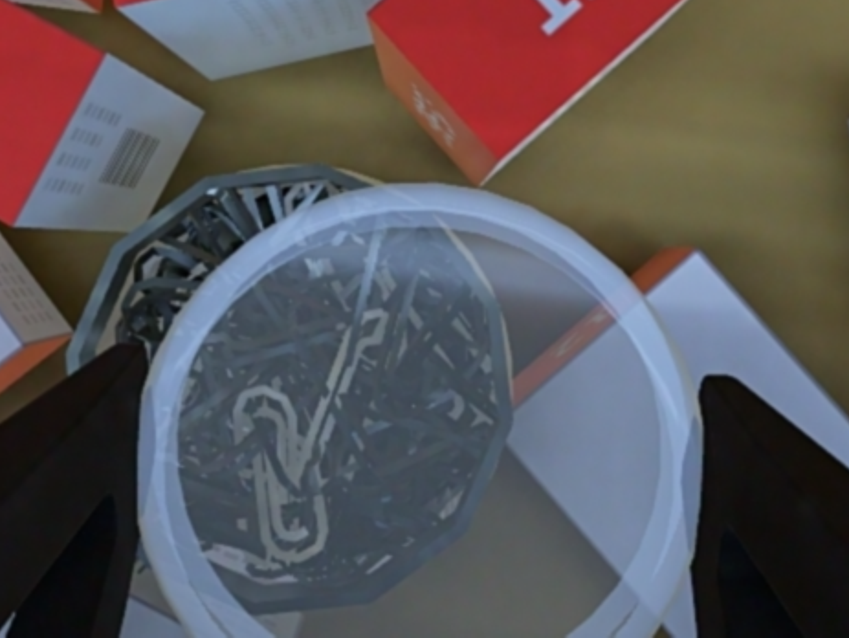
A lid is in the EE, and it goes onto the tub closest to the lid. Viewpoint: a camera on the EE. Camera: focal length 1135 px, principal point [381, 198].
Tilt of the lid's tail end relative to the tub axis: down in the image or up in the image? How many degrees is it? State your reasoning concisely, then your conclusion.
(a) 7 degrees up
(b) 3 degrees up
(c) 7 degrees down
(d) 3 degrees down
Leading end at [417, 451]
10 mm back along its center line: [416, 483]
If it were straight, that would be at [416, 470]
The difference has a component of 13.0 px down in the image
At about 10.7 px/mm, that's 13.0 / 10.7 = 1.2 mm
Its tail end leans asin(1.2 / 10) = 7° that way, so its leading end points up in the image
=> c
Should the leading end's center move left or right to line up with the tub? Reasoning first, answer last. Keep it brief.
Leading end at [417, 451], tub at [287, 387]
Gap along the axis ≈ 5.7 mm
Pushed straight on, it lands at [417, 441]
Its miss has a component of 130.4 px right
Scale that way ≈ 9.2 px/mm
Offset = 130.4 / 9.2 = 14.2 mm
=> Left
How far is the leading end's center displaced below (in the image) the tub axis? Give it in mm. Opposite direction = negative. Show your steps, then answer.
Leading end at [417, 451], tub at [287, 387]
Gap along the axis ≈ 5.7 mm
Pushed straight on, it lands at [417, 441]
Its miss has a component of 53.0 px down in the image
Scale that way ≈ 9.28 px/mm
Offset = 53.0 / 9.28 = 5.7 mm
=> 5.7
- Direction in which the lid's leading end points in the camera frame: [0.04, -0.08, 1.00]
